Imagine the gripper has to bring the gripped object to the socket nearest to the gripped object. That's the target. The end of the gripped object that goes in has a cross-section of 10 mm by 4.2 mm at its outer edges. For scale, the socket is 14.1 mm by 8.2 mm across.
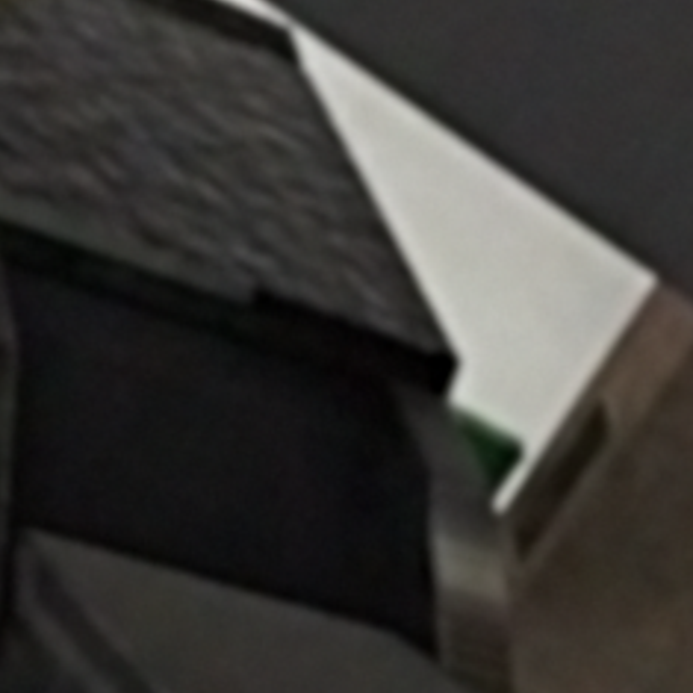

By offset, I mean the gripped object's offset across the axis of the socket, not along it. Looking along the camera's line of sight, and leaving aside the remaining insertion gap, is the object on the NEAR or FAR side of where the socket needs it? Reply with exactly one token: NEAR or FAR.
FAR
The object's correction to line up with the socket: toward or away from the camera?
Toward
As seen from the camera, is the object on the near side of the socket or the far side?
far
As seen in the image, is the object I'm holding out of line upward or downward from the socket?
downward
